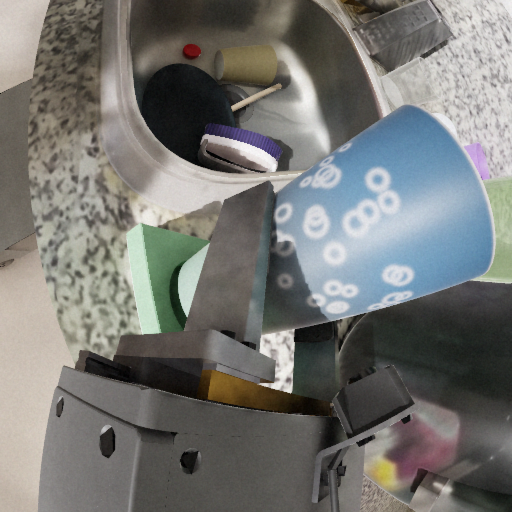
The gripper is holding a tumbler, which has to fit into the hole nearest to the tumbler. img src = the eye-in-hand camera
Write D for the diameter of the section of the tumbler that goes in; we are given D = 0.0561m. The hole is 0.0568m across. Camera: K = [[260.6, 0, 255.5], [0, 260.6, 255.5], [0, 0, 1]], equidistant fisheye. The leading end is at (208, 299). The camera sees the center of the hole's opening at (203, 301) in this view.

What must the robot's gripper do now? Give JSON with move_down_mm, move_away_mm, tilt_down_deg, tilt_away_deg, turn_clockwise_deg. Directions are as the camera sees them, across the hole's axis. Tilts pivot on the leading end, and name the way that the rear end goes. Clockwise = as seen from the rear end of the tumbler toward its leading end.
{"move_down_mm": -0.1, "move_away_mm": 3.5, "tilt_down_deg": 2, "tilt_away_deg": -1, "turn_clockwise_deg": 0}
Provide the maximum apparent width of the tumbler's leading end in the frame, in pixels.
87
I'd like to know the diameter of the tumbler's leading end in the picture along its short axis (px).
51
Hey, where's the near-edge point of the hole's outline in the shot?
(173, 312)
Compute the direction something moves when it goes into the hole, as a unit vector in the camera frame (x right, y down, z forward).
[-0.84, 0.37, 0.40]
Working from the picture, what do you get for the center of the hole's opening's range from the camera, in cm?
16.7 cm
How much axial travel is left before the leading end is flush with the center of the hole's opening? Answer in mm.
7.1 mm
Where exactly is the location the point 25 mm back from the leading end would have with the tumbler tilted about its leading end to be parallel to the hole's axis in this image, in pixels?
(241, 287)
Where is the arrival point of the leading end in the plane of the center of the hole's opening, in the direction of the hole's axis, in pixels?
(200, 302)
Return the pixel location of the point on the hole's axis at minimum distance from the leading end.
(211, 298)
